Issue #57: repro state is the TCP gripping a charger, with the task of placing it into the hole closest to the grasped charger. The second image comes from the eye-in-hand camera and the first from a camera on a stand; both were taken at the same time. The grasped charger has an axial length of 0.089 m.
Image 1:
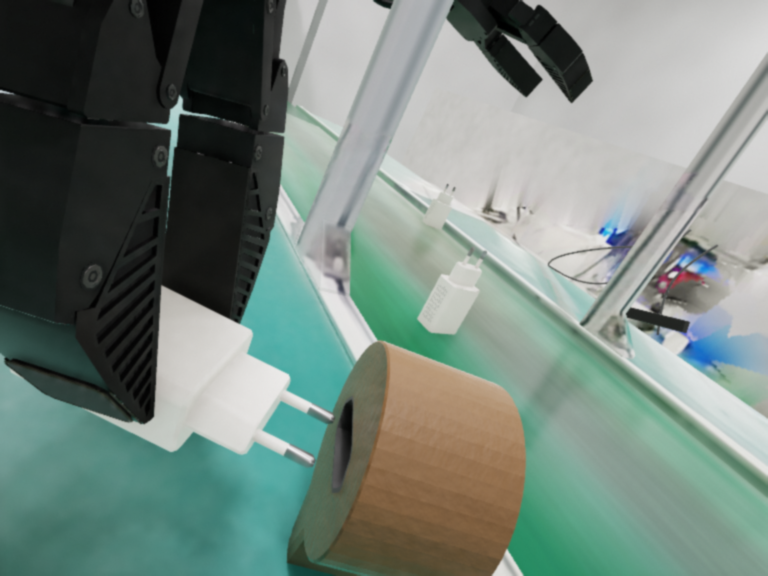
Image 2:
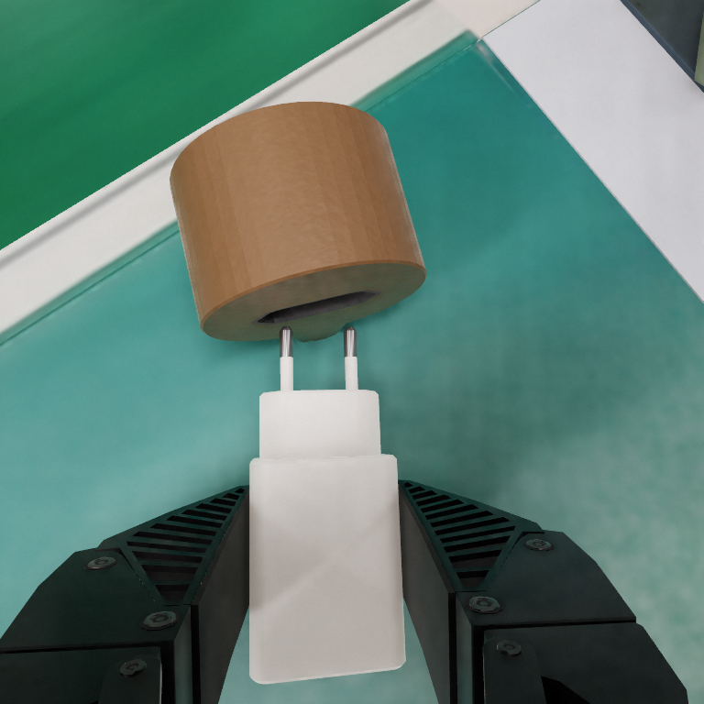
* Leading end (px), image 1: (324, 440)
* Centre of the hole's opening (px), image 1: (343, 440)
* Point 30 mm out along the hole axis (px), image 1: (248, 409)
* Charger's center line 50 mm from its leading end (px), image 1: (179, 368)
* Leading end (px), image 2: (318, 327)
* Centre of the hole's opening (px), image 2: (316, 307)
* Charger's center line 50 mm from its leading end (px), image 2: (322, 504)
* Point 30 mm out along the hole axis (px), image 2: (342, 409)
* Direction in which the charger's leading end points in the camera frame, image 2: [-0.03, -0.99, 0.17]
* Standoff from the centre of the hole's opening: 4.9 mm
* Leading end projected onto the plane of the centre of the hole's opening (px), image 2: (314, 310)
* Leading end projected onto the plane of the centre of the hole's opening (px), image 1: (339, 445)

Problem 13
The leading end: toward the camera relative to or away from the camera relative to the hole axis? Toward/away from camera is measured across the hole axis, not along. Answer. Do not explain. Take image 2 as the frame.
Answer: Away

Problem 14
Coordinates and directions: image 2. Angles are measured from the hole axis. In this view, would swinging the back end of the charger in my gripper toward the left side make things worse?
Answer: Yes

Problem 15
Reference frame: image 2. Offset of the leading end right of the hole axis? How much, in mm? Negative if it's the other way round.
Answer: -0.9

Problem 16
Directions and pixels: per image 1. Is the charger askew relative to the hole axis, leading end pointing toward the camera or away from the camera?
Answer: Toward

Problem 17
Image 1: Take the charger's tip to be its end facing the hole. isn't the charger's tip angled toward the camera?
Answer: yes
